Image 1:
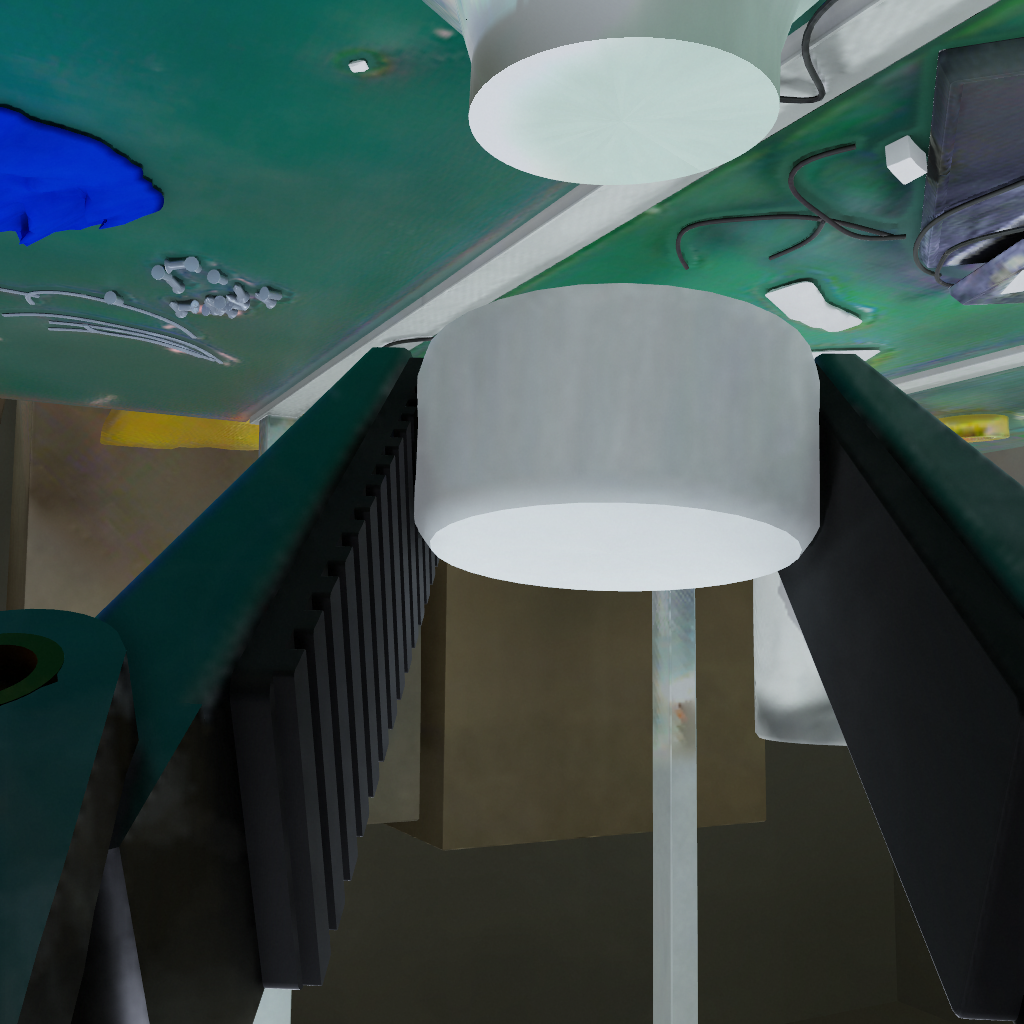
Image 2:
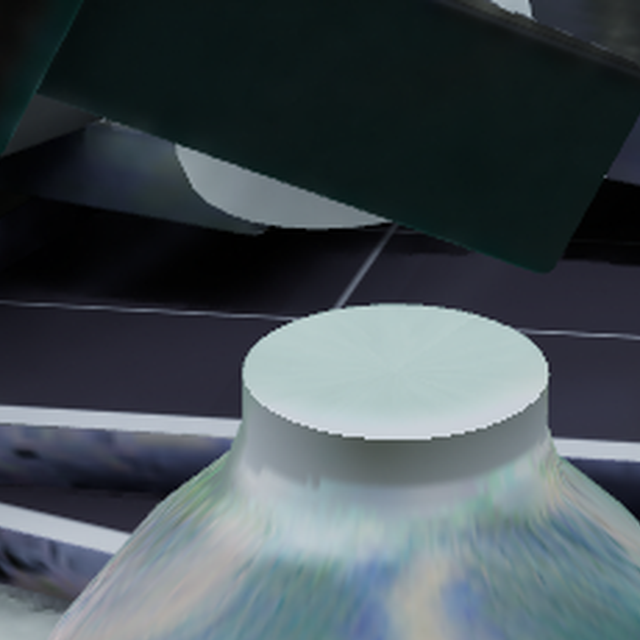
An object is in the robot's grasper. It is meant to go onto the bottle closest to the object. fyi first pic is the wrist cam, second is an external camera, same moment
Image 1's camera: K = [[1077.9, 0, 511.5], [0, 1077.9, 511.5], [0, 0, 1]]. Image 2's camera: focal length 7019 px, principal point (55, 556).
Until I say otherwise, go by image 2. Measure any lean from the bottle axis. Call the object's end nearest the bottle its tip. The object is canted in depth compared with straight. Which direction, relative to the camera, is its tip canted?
Away from the camera
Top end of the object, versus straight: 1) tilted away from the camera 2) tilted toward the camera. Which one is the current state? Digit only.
2
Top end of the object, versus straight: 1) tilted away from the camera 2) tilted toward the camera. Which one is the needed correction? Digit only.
1
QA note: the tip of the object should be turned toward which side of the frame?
Left
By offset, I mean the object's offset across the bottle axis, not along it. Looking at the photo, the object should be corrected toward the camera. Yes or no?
No
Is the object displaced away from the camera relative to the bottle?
No
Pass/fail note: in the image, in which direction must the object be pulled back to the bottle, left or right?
Right
